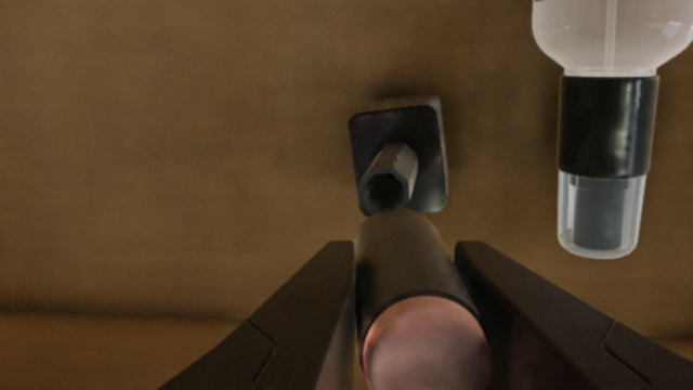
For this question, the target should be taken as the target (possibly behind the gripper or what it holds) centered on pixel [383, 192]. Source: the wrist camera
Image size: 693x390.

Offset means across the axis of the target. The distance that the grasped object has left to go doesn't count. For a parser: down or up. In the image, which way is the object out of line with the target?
down
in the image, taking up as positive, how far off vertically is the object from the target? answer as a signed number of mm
-3.0 mm
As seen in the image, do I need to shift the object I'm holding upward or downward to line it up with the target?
upward
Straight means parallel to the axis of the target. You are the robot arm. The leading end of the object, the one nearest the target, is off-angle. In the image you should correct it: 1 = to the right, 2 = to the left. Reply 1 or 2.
1
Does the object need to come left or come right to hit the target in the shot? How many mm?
Left, 6.1 mm
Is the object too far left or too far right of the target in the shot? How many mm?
Right, 6.1 mm
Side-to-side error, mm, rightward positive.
6.1 mm
